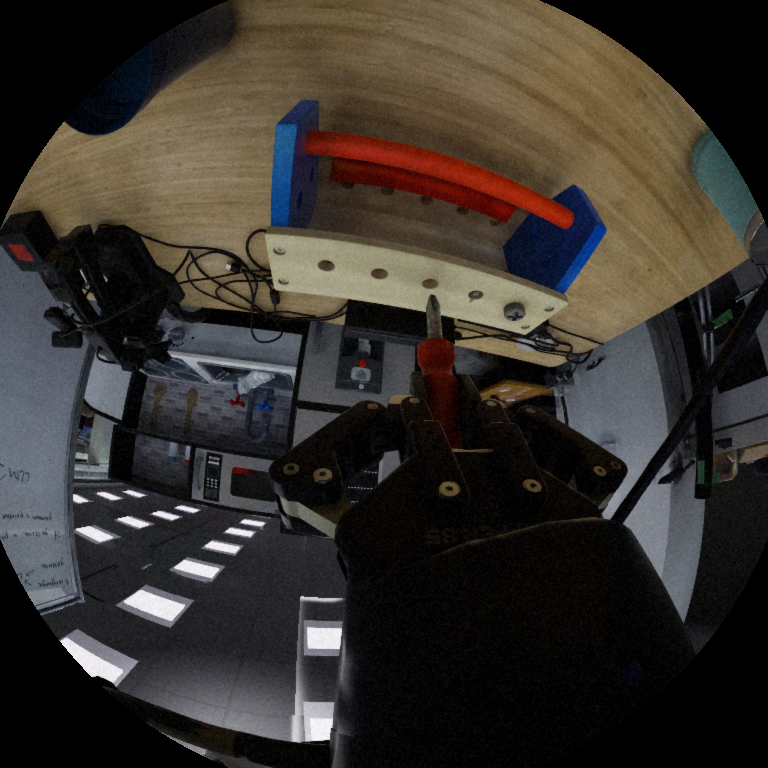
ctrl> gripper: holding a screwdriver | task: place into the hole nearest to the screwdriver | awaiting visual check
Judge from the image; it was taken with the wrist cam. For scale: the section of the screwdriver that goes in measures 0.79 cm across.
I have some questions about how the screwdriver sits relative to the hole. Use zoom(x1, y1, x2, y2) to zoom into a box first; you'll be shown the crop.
zoom(370, 250, 470, 350)
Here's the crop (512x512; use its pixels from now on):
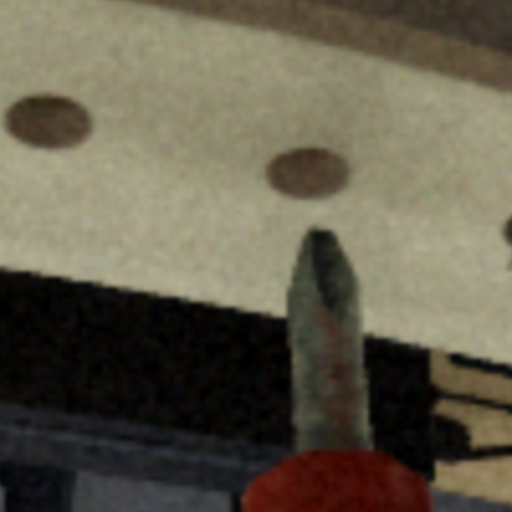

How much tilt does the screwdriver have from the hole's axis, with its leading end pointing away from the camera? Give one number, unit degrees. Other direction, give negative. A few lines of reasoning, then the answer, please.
Leading end at [318, 236]
30 mm back along its center line: [329, 381]
If it were straight, that would be at [322, 408]
The difference has a component of 22.8 px toward the camera
At about 3.48 px/mm, that's 22.8 / 3.48 = 6.6 mm
Its rear end leans asin(6.6 / 30) = 13° that way, so its leading end points away from the camera
=> 13

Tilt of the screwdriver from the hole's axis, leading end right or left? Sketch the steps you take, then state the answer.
Leading end at [318, 236]
30 mm back along its center line: [329, 381]
If it were straight, that would be at [322, 408]
The difference has a component of 7.4 px right
At about 7.14 px/mm, that's 7.4 / 7.14 = 1.0 mm
Its rear end leans asin(1.0 / 30) = 2° that way, so its leading end points left
=> Left
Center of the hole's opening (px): [308, 175]
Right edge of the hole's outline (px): [348, 174]
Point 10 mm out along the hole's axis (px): [310, 227]
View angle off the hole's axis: 52°
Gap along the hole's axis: 9.0 mm
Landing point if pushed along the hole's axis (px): [317, 189]
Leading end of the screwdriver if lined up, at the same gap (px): [309, 222]
